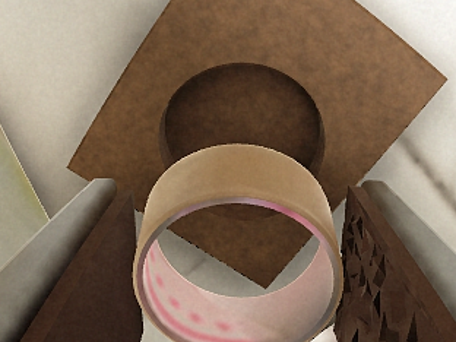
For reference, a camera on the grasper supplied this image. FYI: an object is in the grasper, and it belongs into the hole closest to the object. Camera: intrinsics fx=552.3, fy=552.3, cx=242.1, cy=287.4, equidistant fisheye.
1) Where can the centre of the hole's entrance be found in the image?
(241,145)

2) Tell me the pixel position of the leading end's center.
(237,231)

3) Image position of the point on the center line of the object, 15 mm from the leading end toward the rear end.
(236,284)

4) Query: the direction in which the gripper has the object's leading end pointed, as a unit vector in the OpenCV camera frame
[0.00, -0.60, 0.80]

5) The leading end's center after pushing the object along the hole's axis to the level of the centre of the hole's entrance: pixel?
(240,163)

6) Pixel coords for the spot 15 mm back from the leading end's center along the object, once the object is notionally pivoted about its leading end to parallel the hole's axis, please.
(235,277)

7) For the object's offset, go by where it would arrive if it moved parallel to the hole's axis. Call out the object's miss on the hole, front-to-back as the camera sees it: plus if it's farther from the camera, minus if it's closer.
+4 mm

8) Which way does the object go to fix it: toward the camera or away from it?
Toward the camera, 4 mm.

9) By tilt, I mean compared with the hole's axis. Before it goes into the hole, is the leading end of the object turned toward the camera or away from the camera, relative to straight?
toward

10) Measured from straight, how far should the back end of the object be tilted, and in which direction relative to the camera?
4°, toward the camera
